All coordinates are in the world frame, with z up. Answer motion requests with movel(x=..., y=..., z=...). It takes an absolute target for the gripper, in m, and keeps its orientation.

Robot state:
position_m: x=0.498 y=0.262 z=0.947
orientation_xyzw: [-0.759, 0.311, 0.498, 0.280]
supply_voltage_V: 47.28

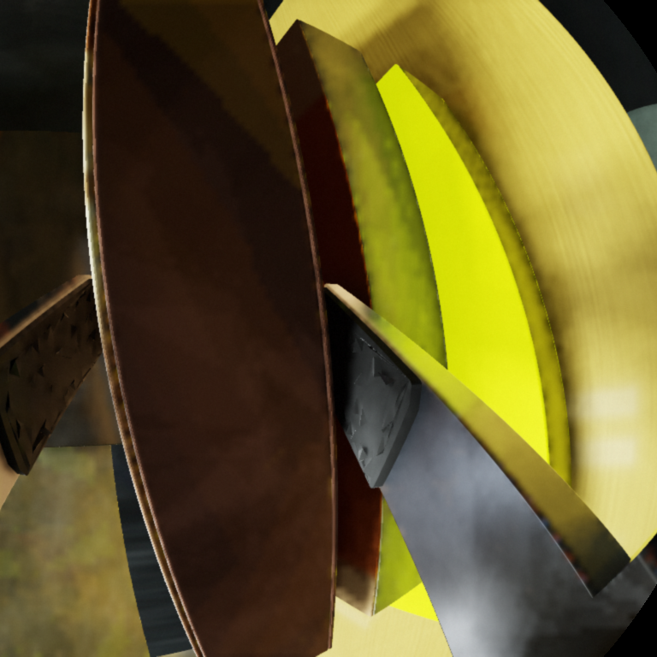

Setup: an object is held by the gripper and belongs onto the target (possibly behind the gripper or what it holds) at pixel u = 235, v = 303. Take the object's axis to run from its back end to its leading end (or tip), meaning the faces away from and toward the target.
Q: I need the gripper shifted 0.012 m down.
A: movel(x=0.498, y=0.262, z=0.935)
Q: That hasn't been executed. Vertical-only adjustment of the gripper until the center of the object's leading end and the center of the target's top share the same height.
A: movel(x=0.498, y=0.262, z=0.917)
